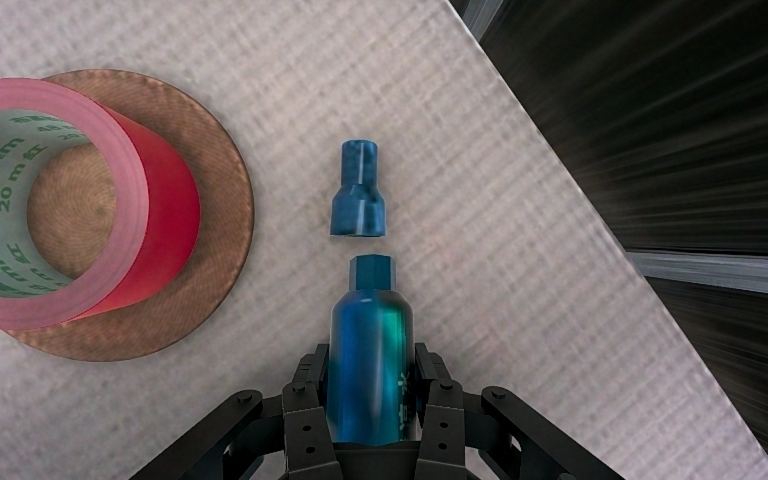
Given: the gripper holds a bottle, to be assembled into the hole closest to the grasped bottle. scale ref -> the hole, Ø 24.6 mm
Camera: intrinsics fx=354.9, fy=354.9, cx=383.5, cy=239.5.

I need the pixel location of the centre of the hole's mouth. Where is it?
[358, 236]
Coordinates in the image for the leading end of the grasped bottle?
[372, 260]
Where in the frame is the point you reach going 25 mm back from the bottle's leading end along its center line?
[372, 310]
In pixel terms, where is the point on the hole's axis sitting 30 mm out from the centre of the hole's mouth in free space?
[357, 294]
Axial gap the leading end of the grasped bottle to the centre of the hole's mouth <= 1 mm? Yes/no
no
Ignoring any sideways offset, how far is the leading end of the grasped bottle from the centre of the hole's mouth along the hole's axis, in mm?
12.5 mm
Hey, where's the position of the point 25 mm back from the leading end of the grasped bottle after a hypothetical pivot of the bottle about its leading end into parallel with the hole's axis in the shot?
[372, 309]
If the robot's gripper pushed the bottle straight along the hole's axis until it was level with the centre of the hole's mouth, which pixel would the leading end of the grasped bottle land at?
[373, 236]
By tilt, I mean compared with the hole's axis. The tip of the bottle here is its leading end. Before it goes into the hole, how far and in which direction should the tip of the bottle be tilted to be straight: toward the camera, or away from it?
20° toward the camera
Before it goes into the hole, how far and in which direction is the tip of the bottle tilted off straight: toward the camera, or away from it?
20° away from the camera
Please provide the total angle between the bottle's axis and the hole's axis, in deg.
20
